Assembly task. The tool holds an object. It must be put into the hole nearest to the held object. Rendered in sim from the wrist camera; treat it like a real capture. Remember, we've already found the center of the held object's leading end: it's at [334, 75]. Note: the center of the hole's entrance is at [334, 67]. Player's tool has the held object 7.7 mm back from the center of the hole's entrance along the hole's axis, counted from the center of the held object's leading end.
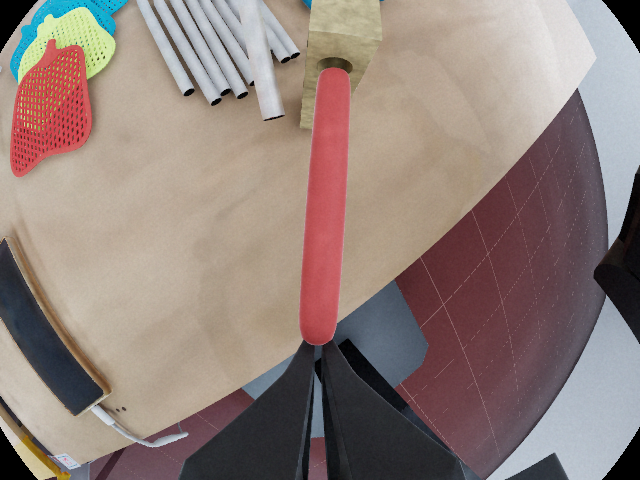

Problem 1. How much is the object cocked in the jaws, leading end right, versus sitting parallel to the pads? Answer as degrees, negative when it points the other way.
+3

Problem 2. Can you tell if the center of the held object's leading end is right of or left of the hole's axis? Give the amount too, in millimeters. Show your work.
Leading end at [334, 75], hole at [334, 67]
Gap along the axis ≈ 7.7 mm
Pushed straight in, it lands at [335, 60]
Its miss has a component of 0.4 px right
Scale that way ≈ 2.41 px/mm
Offset = 0.4 / 2.41 = 0.2 mm
Final answer: 0.2 mm right

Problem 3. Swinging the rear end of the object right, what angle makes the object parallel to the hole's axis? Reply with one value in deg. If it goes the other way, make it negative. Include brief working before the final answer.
Leading end at [334, 75]
50 mm back along its center line: [326, 196]
If it were straight, that would be at [328, 197]
The difference has a component of 2.0 px left
At about 2.86 px/mm, that's 2.0 / 2.86 = 0.7 mm
Its rear end leans asin(0.7 / 50) = 1° that way, so its leading end points right
Final answer: +1

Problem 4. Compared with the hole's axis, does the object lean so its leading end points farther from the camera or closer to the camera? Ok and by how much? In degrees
4° farther

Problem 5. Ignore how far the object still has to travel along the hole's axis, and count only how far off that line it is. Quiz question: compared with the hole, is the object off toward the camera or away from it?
Toward it

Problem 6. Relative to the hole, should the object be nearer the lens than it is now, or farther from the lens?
Farther

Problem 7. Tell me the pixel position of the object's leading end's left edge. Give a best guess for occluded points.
[319, 74]

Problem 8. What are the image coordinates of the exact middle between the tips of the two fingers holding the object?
[318, 344]

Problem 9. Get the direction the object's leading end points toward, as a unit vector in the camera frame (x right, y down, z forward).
[0.07, -1.00, -0.01]

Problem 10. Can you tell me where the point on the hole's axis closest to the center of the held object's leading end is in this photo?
[333, 81]
